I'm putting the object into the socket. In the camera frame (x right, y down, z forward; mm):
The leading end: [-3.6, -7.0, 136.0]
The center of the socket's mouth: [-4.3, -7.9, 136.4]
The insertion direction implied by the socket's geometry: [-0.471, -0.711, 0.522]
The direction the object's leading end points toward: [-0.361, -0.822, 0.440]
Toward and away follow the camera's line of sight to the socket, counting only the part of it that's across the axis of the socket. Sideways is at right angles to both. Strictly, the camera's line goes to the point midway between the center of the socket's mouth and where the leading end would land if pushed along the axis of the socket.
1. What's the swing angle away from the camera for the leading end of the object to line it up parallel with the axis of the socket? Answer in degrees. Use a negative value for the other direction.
5
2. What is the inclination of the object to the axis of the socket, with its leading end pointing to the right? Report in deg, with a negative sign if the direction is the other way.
9
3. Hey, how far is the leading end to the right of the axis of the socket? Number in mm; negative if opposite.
0.1
